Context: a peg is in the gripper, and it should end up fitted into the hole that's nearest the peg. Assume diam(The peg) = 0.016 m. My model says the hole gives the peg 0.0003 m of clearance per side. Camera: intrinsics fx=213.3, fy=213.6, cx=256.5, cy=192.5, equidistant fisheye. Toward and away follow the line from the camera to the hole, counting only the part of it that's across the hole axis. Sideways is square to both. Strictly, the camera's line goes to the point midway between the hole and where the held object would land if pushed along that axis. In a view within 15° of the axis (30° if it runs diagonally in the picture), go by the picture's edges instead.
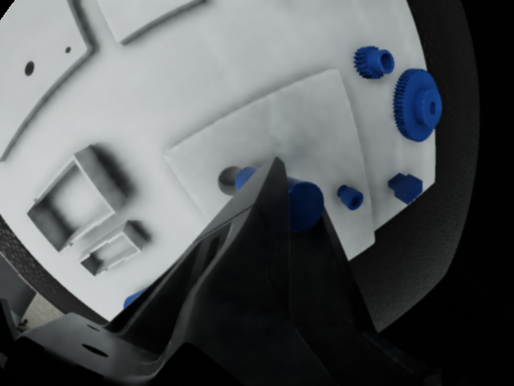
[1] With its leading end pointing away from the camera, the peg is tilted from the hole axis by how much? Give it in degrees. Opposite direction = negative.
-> 8

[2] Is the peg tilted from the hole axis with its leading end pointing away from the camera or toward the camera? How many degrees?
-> away, 8°

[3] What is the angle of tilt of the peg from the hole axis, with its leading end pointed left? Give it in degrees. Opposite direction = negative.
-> 12

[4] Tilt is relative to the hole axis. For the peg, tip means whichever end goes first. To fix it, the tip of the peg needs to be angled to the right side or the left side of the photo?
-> It needs to be angled to the right side.

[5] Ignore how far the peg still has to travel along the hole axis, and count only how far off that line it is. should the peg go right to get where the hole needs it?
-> no

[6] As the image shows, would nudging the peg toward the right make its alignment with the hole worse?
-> Yes
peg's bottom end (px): [249, 181]
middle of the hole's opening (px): [233, 181]
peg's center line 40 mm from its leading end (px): [289, 200]
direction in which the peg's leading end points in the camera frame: [-0.36, -0.21, 0.91]
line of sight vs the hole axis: 24°
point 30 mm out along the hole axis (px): [244, 208]
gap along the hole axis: 0.0063 m
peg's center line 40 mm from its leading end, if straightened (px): [274, 225]
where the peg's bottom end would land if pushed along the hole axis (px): [247, 177]
